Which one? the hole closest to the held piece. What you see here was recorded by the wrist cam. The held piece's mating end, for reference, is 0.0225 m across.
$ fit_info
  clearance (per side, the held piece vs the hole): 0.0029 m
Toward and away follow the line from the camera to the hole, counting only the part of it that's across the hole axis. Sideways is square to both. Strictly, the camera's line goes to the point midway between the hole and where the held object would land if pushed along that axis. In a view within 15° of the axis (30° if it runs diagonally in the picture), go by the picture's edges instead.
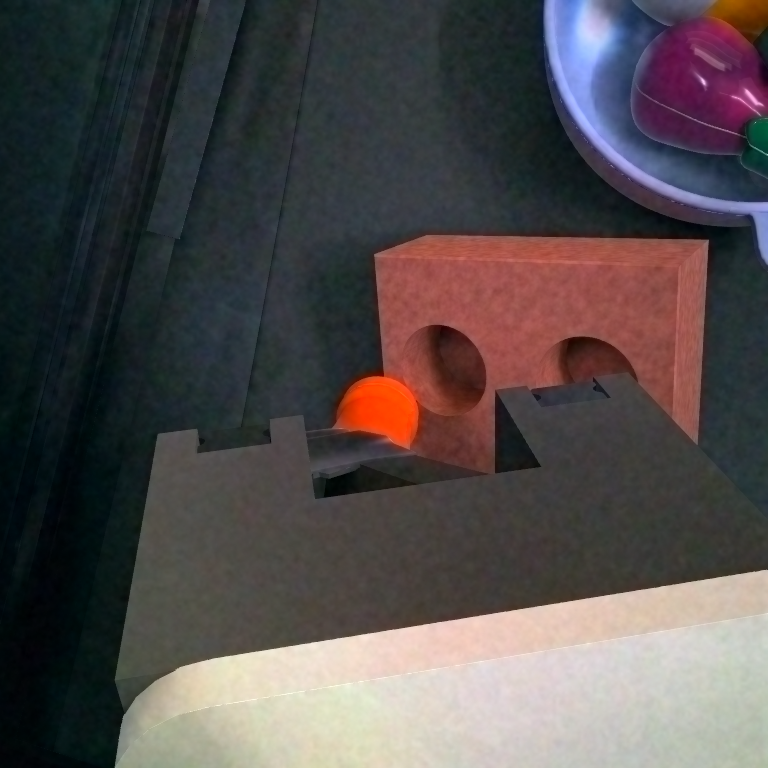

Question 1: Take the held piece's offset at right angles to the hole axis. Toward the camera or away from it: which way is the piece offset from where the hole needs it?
Toward
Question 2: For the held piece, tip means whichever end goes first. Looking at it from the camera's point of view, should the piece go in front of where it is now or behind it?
behind
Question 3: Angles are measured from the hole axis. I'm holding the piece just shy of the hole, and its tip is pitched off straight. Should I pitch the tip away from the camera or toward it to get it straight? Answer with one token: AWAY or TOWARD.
TOWARD
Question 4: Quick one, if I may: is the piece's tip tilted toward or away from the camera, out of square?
Away
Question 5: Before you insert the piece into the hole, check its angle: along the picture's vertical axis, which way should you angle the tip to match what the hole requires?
Down
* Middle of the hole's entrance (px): (442, 371)
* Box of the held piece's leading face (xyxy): [342, 374, 418, 442]
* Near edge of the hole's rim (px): (477, 348)
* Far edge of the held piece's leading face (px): (353, 430)
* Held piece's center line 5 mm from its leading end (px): (377, 419)
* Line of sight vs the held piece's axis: 31°
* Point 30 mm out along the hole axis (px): (390, 405)
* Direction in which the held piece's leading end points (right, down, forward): [0.15, -0.46, 0.88]
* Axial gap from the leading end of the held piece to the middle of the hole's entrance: 36.7 mm
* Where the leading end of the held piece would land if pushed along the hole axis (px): (445, 366)
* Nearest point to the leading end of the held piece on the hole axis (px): (377, 414)
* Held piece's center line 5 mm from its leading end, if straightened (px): (370, 416)
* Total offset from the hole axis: 1.8 mm
